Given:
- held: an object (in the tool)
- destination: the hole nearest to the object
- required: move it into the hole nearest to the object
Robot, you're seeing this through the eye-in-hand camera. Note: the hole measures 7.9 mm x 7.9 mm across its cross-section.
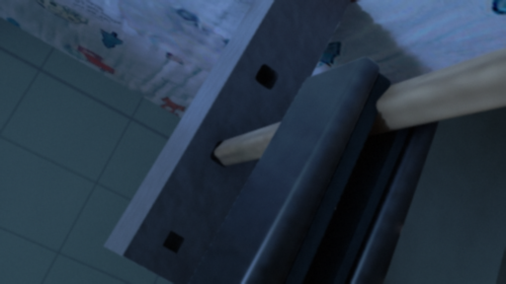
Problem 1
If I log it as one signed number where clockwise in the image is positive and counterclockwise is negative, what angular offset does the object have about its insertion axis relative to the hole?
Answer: 15°
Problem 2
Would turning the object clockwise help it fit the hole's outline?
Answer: No.
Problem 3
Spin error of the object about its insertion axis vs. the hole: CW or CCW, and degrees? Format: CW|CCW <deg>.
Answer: CW 15
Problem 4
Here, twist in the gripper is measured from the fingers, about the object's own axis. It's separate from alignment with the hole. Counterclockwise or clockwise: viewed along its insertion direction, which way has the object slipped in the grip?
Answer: It has slipped clockwise in the grip.
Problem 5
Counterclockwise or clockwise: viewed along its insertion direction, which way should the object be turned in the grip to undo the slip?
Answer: It should be turned counterclockwise in the grip.
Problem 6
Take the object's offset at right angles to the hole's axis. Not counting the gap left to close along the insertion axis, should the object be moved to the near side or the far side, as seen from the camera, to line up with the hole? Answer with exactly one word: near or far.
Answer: far
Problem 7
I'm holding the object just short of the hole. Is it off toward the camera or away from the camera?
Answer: It's off toward the camera.
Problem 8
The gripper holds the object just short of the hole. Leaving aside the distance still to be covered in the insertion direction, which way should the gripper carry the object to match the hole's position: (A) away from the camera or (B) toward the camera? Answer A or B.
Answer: A
